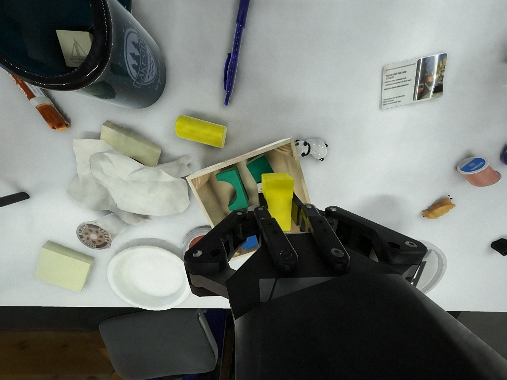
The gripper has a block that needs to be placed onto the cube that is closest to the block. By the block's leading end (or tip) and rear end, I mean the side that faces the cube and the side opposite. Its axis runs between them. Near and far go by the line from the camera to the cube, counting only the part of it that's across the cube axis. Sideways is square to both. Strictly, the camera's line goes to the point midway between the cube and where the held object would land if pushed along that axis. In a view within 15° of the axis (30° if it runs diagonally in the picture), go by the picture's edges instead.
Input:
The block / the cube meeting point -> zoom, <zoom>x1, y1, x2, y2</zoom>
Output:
<zoom>210, 160, 310, 260</zoom>
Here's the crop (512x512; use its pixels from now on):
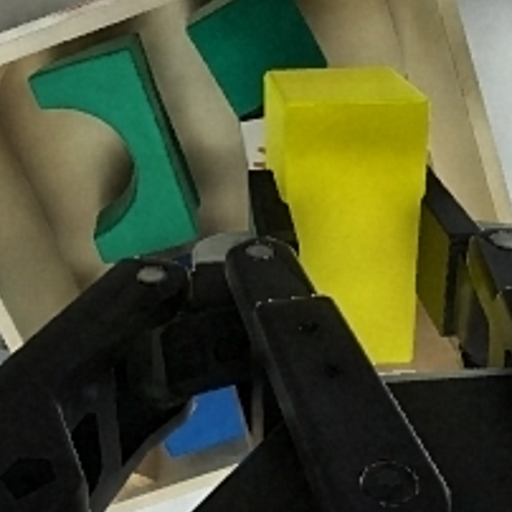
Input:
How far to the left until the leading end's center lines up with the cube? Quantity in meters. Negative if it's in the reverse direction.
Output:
0.0026
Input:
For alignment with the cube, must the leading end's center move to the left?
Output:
Yes
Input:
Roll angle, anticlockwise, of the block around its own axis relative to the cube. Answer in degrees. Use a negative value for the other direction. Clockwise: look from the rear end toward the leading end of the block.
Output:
-9
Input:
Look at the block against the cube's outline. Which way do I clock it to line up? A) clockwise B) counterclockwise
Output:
B
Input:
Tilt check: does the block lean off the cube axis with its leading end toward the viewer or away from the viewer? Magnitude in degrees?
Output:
2° toward
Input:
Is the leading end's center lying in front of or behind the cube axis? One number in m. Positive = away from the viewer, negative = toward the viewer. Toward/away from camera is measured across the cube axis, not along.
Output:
-0.0026
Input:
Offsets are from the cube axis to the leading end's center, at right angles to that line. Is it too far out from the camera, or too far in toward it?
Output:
Too far in toward the camera, 2.6 mm.
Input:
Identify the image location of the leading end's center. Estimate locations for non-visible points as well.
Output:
(325, 189)
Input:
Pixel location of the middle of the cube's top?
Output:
(302, 162)
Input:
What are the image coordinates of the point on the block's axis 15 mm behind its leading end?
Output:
(336, 215)
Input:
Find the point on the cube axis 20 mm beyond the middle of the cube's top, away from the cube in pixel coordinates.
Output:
(312, 186)
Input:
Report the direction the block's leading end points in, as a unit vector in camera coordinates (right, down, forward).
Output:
[-0.03, -0.33, 0.94]
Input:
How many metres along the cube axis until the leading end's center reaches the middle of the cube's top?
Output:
0.0320 m
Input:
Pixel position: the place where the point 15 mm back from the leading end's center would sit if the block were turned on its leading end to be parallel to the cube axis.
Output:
(337, 213)
